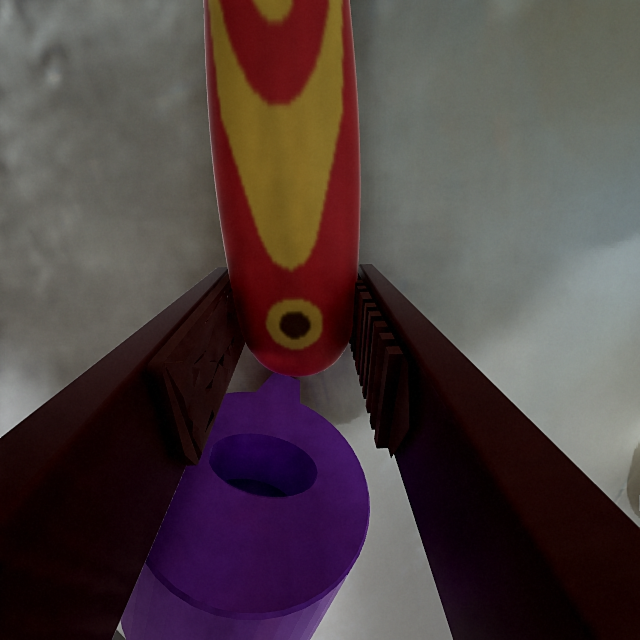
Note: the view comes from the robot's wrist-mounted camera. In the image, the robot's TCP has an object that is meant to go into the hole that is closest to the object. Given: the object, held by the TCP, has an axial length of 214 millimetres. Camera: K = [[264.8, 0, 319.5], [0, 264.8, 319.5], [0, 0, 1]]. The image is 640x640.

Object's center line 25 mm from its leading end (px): (295, 289)

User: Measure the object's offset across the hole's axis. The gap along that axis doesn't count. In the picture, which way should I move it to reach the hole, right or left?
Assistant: left
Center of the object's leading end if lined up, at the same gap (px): (290, 387)

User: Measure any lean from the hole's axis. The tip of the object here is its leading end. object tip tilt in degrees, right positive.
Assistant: 19

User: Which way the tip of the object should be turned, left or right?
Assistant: It should be turned to the left.

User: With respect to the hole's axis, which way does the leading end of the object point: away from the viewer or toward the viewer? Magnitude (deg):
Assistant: 5° away

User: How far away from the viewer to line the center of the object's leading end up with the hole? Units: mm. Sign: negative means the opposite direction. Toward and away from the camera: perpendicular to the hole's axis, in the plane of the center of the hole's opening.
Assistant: -8.5
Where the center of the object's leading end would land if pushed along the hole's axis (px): (276, 441)
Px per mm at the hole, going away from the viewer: 2.9
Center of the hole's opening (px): (265, 461)
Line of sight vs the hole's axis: 42°
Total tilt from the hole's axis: 20°
